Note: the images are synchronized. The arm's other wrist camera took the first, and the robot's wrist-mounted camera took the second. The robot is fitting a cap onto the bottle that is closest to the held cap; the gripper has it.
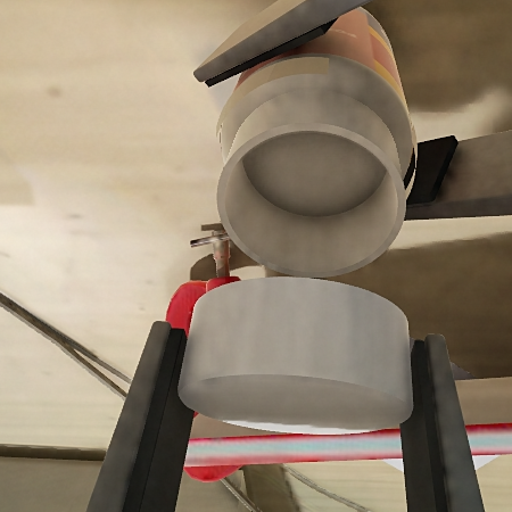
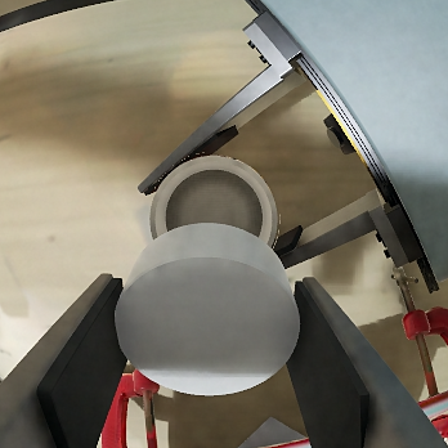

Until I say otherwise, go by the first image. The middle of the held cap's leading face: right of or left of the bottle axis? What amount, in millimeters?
0.5 mm left
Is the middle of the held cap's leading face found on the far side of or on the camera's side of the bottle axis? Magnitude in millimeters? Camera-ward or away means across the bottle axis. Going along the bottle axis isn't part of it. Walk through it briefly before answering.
Leading end at (299, 325), bottle at (310, 208)
Gap along the axis ≈ 15.1 mm
Pushed straight on, it lands at (303, 282)
Its miss has a component of 73.5 px away from the camera
Scale that way ≈ 2.98 px/mm
Offset = 73.5 / 2.98 = 24.7 mm
=> 24.7 mm to the far side
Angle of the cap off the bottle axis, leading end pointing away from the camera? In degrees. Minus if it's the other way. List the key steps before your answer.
If it were straight, the cap would be seen about 49° from end-on
It's seen about 69° from end-on
Its back end leans 69 - 49 = 20° away from the camera, so its leading end points towards the camera
=> -20
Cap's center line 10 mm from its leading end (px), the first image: (297, 366)
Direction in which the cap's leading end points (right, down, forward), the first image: [0.07, -0.80, 0.60]
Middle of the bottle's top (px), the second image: (213, 220)
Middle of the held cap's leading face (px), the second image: (208, 298)
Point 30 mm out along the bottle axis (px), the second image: (213, 223)
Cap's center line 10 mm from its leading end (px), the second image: (207, 317)
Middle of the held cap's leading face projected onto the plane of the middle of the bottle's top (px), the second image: (208, 287)
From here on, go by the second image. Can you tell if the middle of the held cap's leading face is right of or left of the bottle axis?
Left
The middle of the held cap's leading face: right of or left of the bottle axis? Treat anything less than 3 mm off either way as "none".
none
